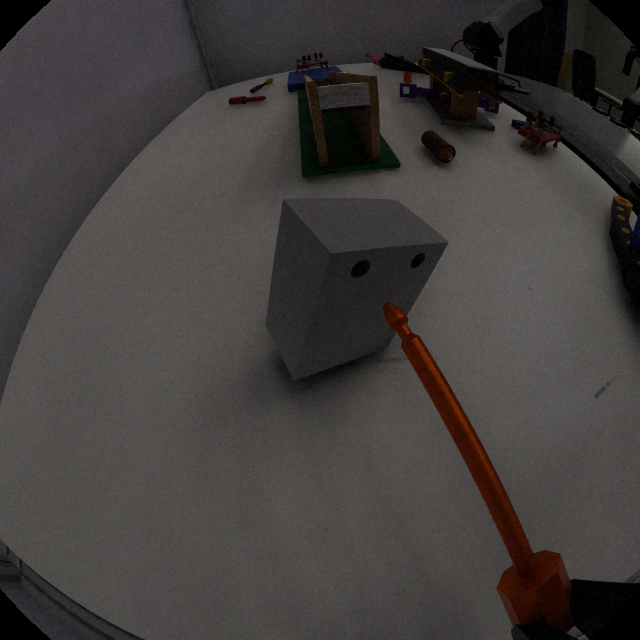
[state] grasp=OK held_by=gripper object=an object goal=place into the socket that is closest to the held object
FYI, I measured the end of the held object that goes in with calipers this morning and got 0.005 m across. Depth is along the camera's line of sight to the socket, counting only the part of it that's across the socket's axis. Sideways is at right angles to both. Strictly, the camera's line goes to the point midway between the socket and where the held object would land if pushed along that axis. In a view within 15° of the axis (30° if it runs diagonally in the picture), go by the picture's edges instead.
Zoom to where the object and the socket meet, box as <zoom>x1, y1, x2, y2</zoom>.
<zoom>270, 210, 500, 440</zoom>
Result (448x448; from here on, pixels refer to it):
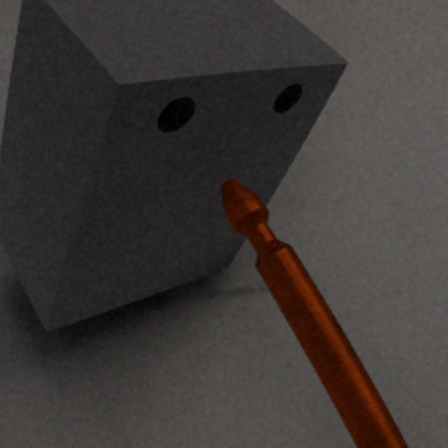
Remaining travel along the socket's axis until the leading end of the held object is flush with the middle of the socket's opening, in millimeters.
16.2 mm
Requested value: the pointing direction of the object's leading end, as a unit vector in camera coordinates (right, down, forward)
[-0.39, -0.79, 0.48]
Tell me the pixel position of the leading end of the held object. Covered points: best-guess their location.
(226, 182)
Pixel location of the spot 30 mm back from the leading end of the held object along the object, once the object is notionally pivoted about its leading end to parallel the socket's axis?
(378, 376)
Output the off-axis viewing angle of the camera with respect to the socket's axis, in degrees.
55.2 deg
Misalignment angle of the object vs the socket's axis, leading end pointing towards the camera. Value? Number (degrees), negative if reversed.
1.3
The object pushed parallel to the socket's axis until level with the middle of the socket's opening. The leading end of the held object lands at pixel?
(158, 103)
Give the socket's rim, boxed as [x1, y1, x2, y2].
[156, 96, 195, 132]
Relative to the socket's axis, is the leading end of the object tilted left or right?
Right
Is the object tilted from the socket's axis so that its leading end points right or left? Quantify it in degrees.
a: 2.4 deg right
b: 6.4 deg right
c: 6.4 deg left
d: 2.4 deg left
b
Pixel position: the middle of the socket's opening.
(176, 115)
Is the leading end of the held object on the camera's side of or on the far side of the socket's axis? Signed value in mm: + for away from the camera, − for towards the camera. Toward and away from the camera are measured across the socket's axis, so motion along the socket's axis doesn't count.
-5.0
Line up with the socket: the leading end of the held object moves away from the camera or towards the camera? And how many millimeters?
Away, 5.0 mm
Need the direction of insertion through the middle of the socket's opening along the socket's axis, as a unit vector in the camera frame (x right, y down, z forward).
[-0.47, -0.71, 0.52]
